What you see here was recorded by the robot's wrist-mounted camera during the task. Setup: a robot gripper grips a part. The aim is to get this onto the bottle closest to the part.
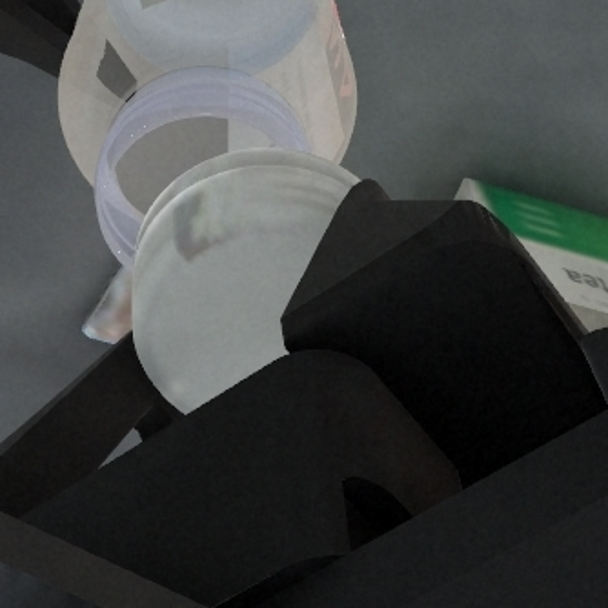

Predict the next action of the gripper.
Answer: Move the part 9.6 mm left and 7.6 mm toward the camera. Then slide it straight on.
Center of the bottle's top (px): (205, 208)
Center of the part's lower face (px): (266, 261)
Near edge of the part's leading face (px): (265, 143)
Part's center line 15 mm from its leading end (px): (269, 315)
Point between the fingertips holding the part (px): (271, 286)
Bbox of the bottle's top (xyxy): [98, 111, 311, 298]
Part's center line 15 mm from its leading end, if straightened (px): (269, 314)
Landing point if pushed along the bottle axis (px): (265, 248)
